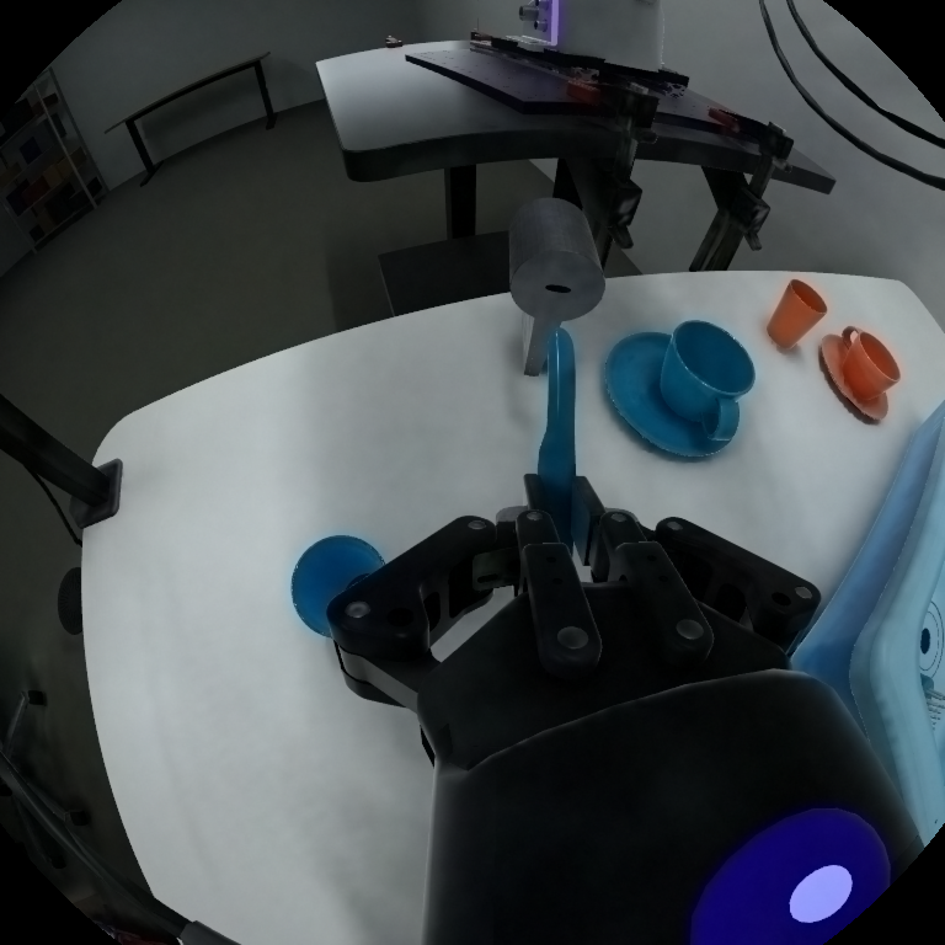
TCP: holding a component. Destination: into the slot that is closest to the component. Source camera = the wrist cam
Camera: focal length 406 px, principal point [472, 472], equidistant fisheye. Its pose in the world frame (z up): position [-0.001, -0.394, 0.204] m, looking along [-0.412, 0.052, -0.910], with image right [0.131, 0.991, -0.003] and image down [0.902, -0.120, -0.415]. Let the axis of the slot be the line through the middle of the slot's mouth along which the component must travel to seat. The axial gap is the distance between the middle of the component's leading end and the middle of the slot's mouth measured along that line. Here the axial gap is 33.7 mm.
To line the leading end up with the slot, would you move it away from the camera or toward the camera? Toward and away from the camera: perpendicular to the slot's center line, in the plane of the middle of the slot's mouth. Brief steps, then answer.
Leading end at [560, 328], slot at [558, 288]
Gap along the axis ≈ 33.7 mm
Pushed straight in, it lands at [554, 281]
Its miss has a component of 7.8 px toward the camera
Scale that way ≈ 1.52 px/mm
Offset = 7.8 / 1.52 = 5.1 mm
Final answer: Away
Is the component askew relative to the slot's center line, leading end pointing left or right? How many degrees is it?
Right, 5°
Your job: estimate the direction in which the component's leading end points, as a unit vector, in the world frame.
[-0.91, 0.16, 0.38]
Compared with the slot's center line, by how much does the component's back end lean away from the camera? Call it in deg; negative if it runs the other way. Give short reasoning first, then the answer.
If it were straight, the component would be seen about 45° from end-on
It's seen about 68° from end-on
Its back end leans 68 - 45 = 23° away from the camera, so its leading end points toward the camera
Final answer: 23
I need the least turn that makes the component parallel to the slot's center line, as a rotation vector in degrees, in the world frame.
[-4, -22, 0]
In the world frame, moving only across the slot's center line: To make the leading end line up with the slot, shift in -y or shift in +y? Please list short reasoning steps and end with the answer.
Move right ≈ 1.4 mm, along [0.17, 0.95, 0.25]
Move away from the camera ≈ 5.1 mm, along [0.04, 0.25, -0.97]
y: 1.4 × 0.95 + 5.1 × 0.25 = 2.6 mm
Final answer: +y
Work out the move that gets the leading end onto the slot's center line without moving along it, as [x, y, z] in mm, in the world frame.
[0.5, 2.6, -4.6]
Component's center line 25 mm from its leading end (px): [560, 383]
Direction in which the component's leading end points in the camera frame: [0.04, -1.00, 0.03]
